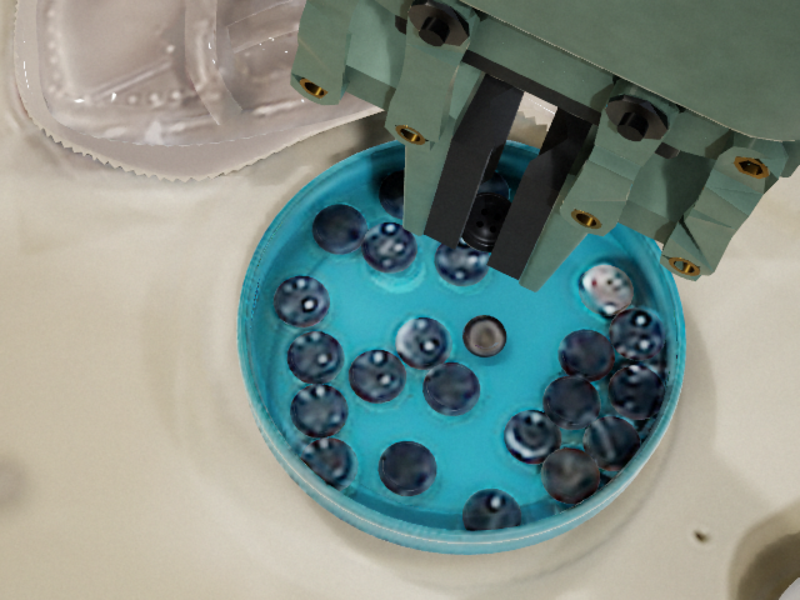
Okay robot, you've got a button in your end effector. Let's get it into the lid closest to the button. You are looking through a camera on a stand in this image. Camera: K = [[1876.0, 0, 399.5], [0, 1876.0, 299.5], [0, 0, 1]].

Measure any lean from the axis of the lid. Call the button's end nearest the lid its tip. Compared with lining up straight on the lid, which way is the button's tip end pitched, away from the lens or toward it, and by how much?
Away from the lens, 6°
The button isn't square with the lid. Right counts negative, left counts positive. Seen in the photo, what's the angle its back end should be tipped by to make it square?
4°
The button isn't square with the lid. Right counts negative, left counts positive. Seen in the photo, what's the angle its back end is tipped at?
-4°
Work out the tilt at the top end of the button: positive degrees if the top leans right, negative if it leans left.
+4°
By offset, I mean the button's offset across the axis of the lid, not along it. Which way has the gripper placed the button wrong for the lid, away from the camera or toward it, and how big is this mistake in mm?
Away from the camera, 6.5 mm.
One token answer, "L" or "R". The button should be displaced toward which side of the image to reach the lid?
L
